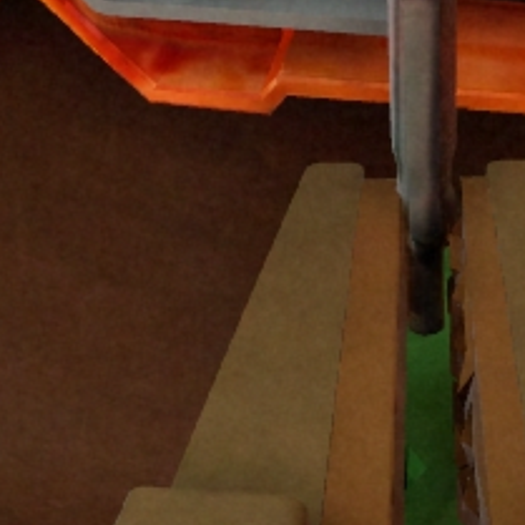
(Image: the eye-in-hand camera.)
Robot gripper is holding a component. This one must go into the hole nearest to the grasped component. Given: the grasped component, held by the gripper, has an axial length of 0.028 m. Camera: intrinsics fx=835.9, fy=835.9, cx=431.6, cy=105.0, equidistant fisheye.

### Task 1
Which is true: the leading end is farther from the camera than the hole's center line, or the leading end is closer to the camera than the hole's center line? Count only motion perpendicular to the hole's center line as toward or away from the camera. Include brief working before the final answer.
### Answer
Leading end at (426, 327), hole at (391, 466)
Gap along the axis ≈ 12.7 mm
Pushed straight in, it lands at (418, 437)
Its miss has a component of 31.4 px farther from the camera
Scale that way ≈ 8.25 px/mm
Offset = 31.4 / 8.25 = 3.8 mm
Answer: Farther
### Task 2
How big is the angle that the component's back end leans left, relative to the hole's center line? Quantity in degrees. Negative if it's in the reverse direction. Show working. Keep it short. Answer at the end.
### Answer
Leading end at (426, 327)
20 mm back along its center line: (423, 94)
If it were straight, that would be at (442, 95)
The difference has a component of 19.7 px left
At about 14.7 px/mm, that's 19.7 / 14.7 = 1.3 mm
Its back end leans asin(1.3 / 20) = 4° that way, so its leading end points right
Answer: +4
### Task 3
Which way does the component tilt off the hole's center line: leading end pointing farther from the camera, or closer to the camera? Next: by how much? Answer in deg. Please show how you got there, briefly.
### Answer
Leading end at (426, 327)
20 mm back along its center line: (423, 94)
If it were straight, that would be at (442, 95)
The difference has a component of 0.5 px farther from the camera
At about 5.68 px/mm, that's 0.5 / 5.68 = 0.1 mm
Its back end leans asin(0.1 / 20) = 0° that way
Answer: 0°
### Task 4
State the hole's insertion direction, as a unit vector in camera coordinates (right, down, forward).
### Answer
[-0.06, 0.92, 0.40]
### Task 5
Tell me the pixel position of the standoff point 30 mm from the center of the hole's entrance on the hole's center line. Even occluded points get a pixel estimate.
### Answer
(406, 154)
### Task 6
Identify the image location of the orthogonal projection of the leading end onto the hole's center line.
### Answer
(396, 356)
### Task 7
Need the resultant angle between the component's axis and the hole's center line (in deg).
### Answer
4
